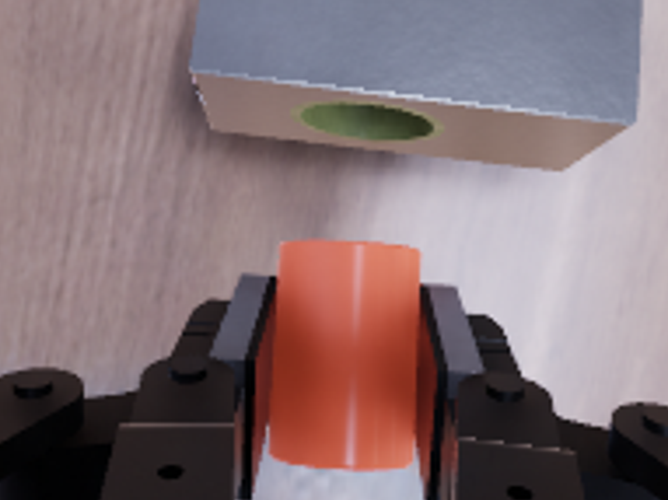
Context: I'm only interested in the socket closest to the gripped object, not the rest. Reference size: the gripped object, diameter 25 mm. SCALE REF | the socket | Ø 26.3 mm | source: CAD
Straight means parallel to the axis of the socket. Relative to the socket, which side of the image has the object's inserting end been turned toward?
Left
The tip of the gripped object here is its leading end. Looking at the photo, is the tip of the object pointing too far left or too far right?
It's pointing too far left.
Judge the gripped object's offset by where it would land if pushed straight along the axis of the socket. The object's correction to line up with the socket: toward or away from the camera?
Away
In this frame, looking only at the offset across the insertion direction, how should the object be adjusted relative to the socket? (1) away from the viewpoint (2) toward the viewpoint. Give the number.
1
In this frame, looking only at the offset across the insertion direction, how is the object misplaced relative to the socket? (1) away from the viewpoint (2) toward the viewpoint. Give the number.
2
